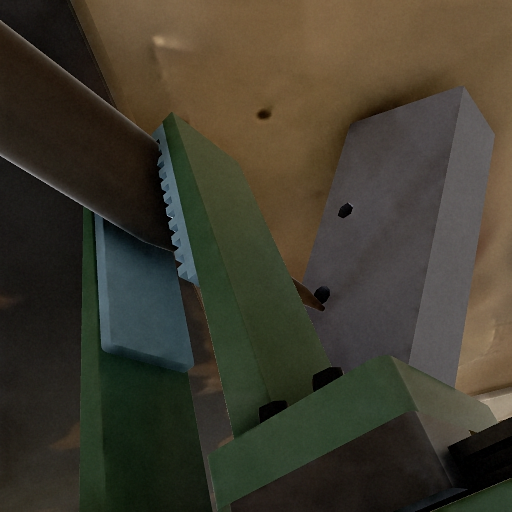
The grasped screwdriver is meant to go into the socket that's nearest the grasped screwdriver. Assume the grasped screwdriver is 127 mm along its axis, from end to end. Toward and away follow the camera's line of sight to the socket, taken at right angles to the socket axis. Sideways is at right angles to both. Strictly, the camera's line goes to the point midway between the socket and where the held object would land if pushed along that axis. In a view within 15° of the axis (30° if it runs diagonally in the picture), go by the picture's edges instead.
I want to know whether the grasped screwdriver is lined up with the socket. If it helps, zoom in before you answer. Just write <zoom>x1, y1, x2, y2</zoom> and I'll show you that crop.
<zoom>260, 250, 360, 350</zoom>
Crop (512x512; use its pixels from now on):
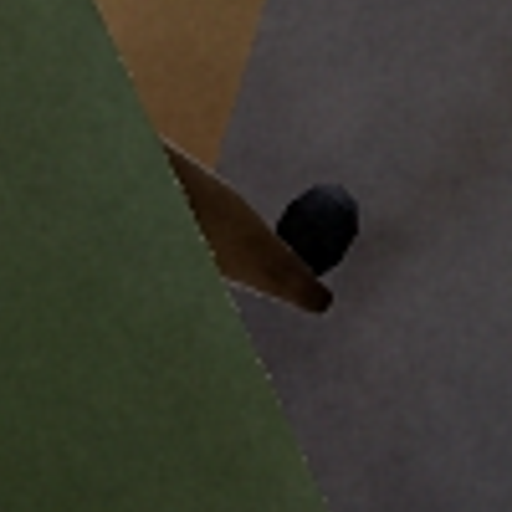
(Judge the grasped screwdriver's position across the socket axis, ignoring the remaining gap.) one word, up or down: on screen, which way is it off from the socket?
down
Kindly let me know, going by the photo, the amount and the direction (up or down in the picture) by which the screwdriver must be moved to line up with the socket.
Up, 3.5 mm
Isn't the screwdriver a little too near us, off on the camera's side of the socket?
Yes
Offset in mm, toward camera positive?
5.4 mm
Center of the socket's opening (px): [313, 232]
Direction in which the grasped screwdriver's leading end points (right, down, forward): [0.67, 0.47, 0.57]
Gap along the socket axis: 1.2 mm
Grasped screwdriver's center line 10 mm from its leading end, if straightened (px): [224, 236]
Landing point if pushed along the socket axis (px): [331, 308]
